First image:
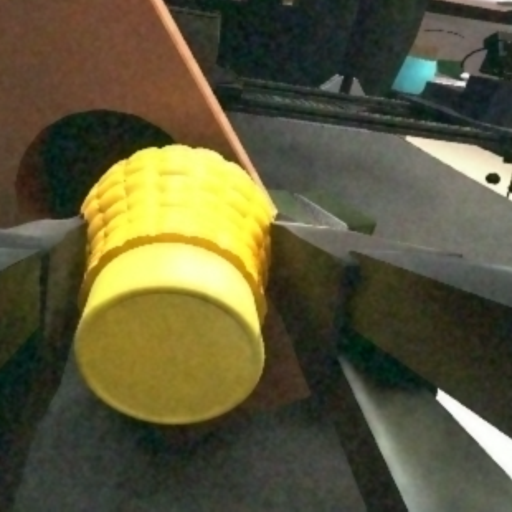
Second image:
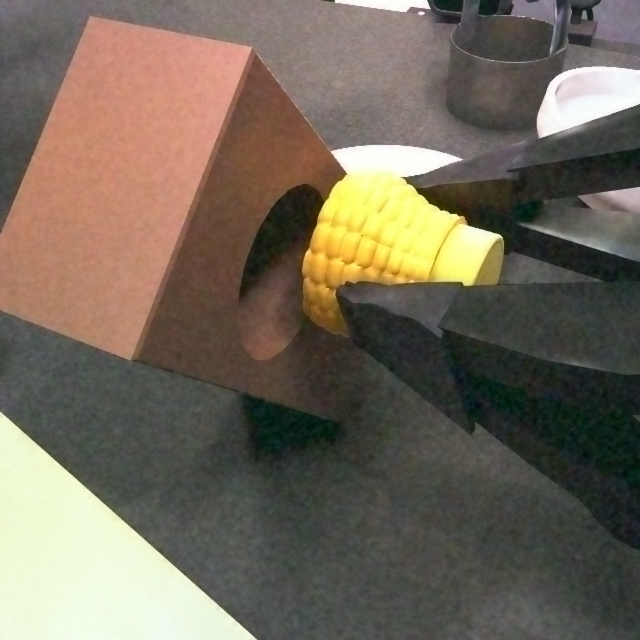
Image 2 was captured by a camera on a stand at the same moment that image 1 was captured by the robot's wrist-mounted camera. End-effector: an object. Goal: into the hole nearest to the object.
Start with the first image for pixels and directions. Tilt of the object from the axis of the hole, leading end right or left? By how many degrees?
Right, 1°
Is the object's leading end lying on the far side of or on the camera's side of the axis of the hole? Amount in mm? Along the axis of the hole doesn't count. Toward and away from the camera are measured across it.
0 mm
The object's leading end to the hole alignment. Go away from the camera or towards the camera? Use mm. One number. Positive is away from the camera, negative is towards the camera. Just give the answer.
0
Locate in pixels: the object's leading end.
[176, 227]
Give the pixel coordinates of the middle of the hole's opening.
[107, 200]
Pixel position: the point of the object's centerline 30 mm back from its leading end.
[170, 328]
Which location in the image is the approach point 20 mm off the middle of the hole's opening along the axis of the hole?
[88, 248]
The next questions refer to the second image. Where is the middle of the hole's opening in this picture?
[286, 273]
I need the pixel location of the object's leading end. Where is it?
[339, 246]
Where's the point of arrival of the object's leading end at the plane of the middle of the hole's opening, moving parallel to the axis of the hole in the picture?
[319, 241]
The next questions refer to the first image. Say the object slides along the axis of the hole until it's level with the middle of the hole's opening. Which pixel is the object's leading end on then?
[176, 216]
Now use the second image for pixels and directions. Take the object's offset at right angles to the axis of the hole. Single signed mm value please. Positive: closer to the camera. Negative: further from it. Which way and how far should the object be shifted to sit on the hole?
13
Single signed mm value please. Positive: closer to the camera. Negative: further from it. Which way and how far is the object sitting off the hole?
-13
